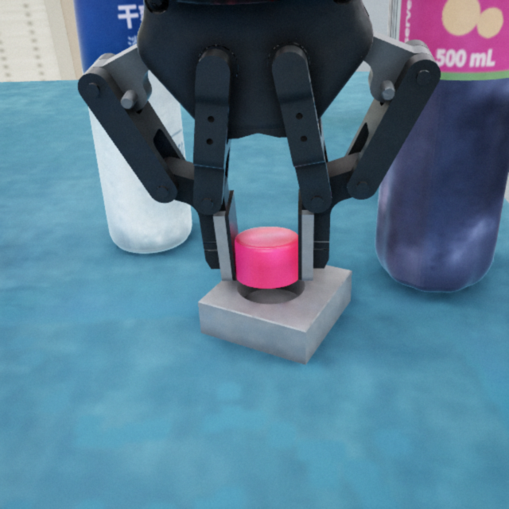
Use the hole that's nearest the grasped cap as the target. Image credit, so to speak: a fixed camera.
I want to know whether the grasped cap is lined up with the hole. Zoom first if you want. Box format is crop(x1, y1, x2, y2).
crop(190, 210, 330, 350)
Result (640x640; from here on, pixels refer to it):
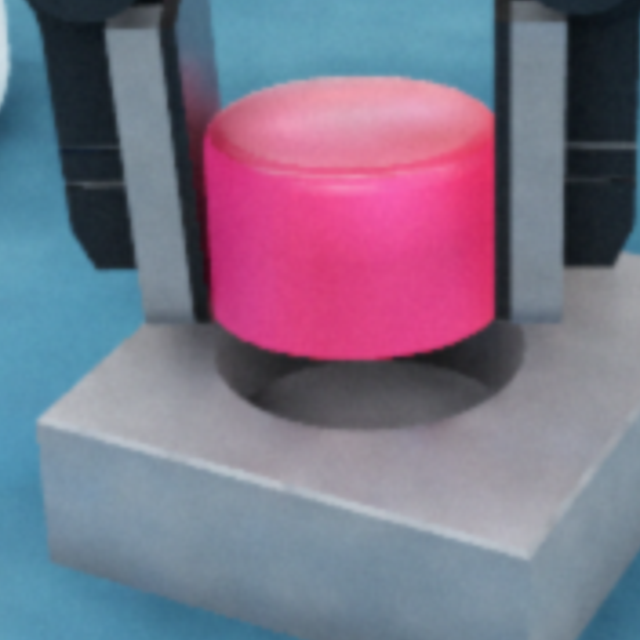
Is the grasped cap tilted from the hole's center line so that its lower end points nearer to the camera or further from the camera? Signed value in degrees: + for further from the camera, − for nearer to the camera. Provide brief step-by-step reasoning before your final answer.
If it were straight, the grasped cap would be seen about 59° from end-on
It's seen about 66° from end-on
Its upper end leans 66 - 59 = 7° further from the camera, so its lower end points nearer to the camera
Answer: -7
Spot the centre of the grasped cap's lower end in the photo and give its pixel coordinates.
[356, 296]
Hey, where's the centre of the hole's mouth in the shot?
[369, 344]
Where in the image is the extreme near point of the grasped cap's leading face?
[358, 359]
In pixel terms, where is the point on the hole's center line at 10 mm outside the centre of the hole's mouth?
[366, 259]
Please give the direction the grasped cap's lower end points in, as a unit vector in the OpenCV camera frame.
[0.03, 0.93, 0.38]
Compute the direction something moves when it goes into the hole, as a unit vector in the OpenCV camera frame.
[0.04, 0.88, 0.48]
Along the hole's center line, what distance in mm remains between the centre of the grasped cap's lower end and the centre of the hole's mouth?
4.5 mm
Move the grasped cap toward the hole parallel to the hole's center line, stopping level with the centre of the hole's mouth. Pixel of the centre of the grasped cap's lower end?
[357, 333]
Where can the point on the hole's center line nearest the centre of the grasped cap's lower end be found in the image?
[368, 306]
